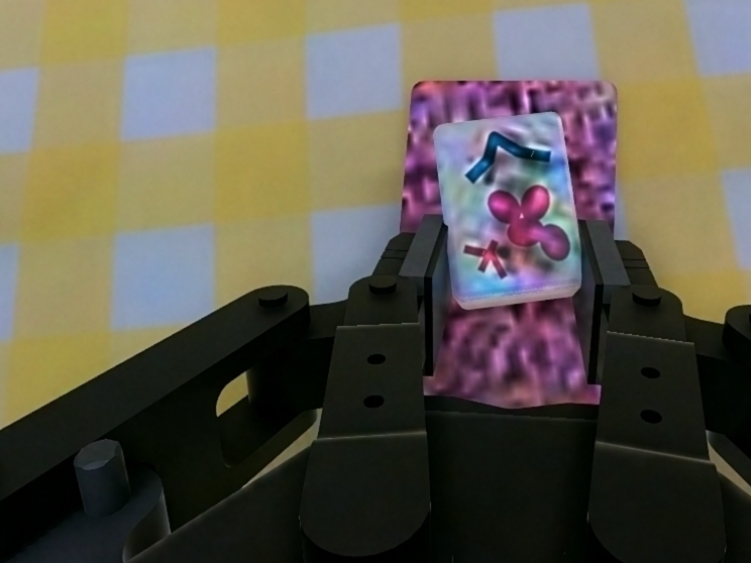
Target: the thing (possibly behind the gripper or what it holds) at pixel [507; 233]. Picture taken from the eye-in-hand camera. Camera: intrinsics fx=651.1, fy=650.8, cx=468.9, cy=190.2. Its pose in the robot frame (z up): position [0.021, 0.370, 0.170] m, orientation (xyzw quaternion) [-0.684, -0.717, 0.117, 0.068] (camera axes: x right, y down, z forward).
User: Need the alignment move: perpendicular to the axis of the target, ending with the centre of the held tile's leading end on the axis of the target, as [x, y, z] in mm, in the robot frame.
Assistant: [2.4, 0.1, 0.0]

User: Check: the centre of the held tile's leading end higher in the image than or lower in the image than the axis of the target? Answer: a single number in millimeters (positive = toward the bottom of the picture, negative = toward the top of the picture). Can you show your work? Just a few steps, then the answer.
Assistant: Lower end at (506, 221), target at (507, 233)
Gap along the axis ≈ 3.5 mm
Pushed straight on, it lands at (507, 224)
Its miss has a component of 9.0 px toward the top of the picture
Scale that way ≈ 3.73 px/mm
Offset = 9.0 / 3.73 = 2.4 mm
Answer: -2.4

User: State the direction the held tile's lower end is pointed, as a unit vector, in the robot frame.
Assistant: [0.01, -0.01, -1.00]

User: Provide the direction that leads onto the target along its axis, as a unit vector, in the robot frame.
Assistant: [0.00, 0.00, -1.00]

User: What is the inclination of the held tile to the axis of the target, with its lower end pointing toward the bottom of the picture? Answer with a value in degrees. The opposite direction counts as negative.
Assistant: 0

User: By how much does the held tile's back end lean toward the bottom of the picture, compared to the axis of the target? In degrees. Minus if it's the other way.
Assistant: 0

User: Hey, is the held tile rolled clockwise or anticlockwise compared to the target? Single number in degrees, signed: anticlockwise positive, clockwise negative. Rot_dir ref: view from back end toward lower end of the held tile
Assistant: 9

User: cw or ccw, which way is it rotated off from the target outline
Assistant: ccw

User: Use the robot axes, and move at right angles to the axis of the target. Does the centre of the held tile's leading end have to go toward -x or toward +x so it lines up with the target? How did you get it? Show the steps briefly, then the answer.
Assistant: Move to the right ≈ 0.0 mm, along [-0.06, 1.00, 0.00]
Move toward the bottom of the picture ≈ 2.4 mm, along [1.00, 0.06, 0.00]
x: 0.0 × -0.06 + 2.4 × 1.0 = 2.4 mm
Answer: +x

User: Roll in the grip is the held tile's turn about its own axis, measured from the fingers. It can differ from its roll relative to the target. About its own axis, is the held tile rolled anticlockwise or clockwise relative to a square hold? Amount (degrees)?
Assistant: anticlockwise, 9°

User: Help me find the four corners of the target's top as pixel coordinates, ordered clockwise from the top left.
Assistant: (411, 75), (617, 80), (618, 418), (383, 403)

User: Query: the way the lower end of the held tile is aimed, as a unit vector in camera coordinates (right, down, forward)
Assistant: [0.06, 0.27, 0.96]

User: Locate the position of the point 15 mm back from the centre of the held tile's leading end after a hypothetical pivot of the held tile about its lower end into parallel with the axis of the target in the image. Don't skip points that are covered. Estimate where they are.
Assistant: (506, 208)

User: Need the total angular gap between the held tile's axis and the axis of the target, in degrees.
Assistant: 1°
